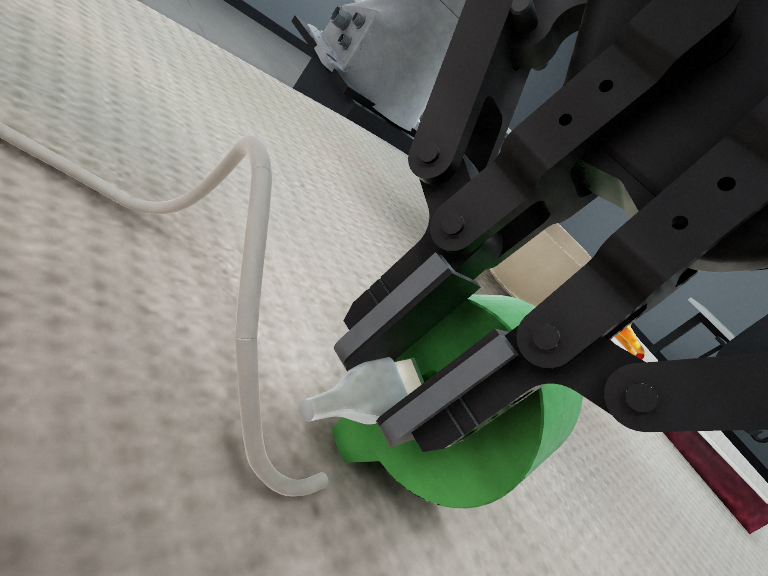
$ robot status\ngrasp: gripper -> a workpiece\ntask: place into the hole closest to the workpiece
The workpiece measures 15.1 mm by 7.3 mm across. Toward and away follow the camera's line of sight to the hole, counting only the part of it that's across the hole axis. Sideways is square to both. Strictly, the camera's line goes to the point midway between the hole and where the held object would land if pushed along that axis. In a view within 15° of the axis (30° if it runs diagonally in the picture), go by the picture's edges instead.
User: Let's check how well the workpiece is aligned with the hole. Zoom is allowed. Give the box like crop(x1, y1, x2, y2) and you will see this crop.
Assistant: crop(250, 240, 510, 500)
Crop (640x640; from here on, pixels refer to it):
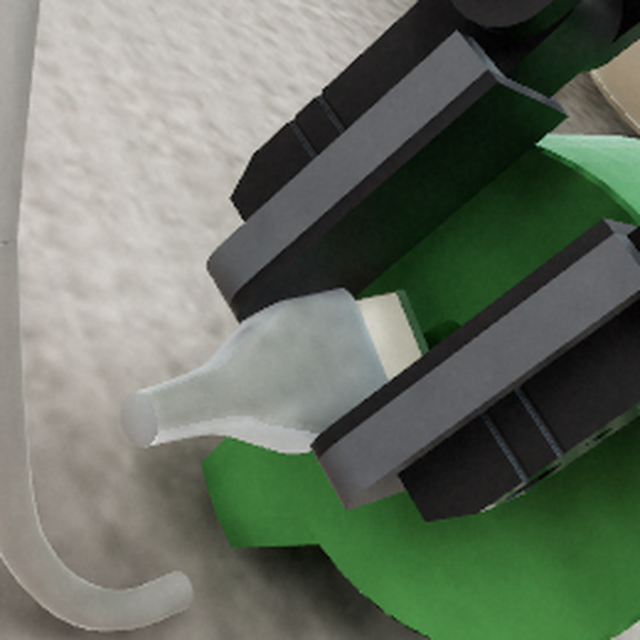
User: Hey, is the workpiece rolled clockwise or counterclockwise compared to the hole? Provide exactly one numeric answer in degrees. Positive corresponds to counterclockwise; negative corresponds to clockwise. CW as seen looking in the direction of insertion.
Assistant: -1
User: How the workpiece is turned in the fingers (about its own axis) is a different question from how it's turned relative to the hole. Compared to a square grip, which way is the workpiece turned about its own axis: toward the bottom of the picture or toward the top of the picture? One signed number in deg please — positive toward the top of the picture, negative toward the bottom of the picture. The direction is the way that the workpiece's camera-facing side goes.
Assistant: -14
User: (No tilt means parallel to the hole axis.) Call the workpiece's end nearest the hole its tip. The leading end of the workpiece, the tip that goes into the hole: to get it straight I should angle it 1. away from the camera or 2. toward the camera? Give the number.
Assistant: 1
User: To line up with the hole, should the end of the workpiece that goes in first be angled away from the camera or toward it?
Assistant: away
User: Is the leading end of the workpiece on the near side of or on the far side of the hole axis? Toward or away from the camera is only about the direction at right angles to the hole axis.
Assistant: Far side
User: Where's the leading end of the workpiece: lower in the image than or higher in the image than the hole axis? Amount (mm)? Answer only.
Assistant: Higher, 7 mm
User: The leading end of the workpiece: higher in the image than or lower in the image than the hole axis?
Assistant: Higher
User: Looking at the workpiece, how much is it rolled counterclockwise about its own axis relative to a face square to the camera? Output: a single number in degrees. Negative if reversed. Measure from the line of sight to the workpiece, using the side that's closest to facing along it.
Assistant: 8
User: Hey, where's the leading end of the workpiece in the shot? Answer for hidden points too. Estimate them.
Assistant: (415, 341)
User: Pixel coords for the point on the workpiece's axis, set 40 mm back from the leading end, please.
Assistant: (171, 410)
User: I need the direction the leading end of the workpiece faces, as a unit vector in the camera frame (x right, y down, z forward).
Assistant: [0.60, 0.00, 0.80]
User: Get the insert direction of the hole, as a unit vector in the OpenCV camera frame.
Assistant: [0.59, 0.02, 0.81]
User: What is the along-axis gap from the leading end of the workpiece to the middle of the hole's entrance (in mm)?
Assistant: 2 mm
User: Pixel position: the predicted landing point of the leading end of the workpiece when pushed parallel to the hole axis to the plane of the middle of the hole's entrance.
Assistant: (424, 339)
